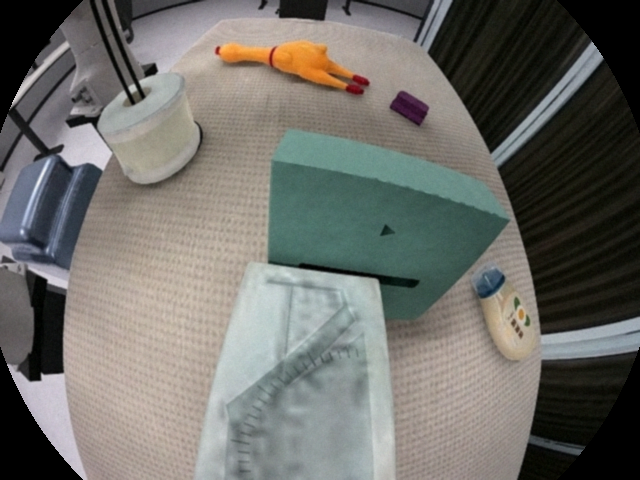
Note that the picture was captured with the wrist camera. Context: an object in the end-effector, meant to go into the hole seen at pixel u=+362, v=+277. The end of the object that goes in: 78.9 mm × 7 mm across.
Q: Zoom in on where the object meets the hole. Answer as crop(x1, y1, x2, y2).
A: crop(130, 130, 480, 480)
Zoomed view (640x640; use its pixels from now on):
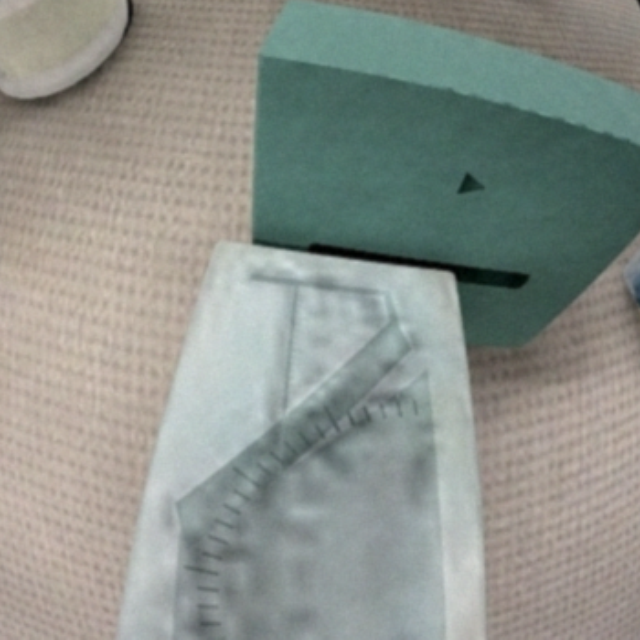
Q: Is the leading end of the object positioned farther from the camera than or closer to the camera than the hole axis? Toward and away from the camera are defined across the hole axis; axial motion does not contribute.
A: closer
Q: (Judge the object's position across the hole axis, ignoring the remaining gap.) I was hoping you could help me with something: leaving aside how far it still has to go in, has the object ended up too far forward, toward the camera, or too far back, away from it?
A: forward
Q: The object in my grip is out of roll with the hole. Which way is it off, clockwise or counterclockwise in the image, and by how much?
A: Counterclockwise, by 2.4°.
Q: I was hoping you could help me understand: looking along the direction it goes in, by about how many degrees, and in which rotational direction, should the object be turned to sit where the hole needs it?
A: 2.4° clockwise
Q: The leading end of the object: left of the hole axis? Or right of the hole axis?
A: left
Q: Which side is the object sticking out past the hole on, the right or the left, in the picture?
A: left
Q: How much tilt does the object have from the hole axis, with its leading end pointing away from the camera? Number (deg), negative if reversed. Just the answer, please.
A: 6.2
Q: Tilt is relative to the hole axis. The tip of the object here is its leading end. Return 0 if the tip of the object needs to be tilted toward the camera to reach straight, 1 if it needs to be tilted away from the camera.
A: 0
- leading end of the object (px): [336, 260]
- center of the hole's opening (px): [424, 269]
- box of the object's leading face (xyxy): [218, 236, 454, 281]
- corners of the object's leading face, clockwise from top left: [218, 236], [454, 268], [448, 281], [220, 249]
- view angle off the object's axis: 48.0°
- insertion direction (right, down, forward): [0.06, -0.72, 0.69]
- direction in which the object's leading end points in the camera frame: [0.06, -0.64, 0.77]
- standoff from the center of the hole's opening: 4.4 mm
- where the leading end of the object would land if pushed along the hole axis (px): [337, 250]
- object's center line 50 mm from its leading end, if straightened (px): [321, 412]
